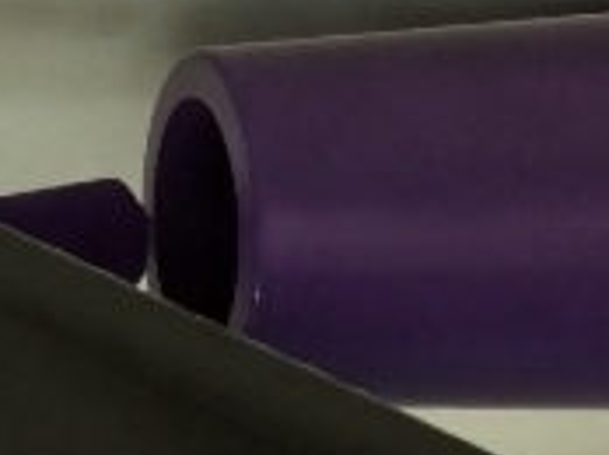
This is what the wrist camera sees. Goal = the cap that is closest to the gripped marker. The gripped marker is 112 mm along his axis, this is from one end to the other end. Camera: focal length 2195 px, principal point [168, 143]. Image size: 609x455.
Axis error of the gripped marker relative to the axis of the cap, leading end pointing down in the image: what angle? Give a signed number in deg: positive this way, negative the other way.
-7
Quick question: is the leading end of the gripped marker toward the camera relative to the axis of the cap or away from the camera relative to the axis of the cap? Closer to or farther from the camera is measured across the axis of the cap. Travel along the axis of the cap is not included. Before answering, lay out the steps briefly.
Leading end at [157, 226], cap at [193, 227]
Gap along the axis ≈ 0.6 mm
Pushed straight in, it lands at [170, 226]
Its miss has a component of 22.6 px away from the camera
Scale that way ≈ 7.43 px/mm
Offset = 22.6 / 7.43 = 3.0 mm
Final answer: Away
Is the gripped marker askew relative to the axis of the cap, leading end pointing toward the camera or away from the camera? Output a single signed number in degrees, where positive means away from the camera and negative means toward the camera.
13
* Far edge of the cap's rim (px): [152, 228]
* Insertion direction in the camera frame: [0.95, -0.02, 0.32]
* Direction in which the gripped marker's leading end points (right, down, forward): [0.84, -0.14, 0.52]
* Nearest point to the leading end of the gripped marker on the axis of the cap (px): [179, 227]
